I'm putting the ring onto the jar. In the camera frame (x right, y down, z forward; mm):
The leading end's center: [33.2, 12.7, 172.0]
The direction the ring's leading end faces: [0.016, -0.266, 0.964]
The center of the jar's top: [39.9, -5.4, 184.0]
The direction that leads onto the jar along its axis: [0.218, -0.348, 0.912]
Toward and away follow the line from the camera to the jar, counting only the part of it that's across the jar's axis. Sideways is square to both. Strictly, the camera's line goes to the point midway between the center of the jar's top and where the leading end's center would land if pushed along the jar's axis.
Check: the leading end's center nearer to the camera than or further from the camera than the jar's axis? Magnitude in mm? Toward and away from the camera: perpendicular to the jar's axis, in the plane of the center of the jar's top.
12.6 mm further
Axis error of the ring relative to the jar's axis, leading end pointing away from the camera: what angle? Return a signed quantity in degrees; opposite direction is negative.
6
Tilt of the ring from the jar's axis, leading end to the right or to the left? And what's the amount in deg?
12 deg left
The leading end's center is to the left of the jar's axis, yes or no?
yes
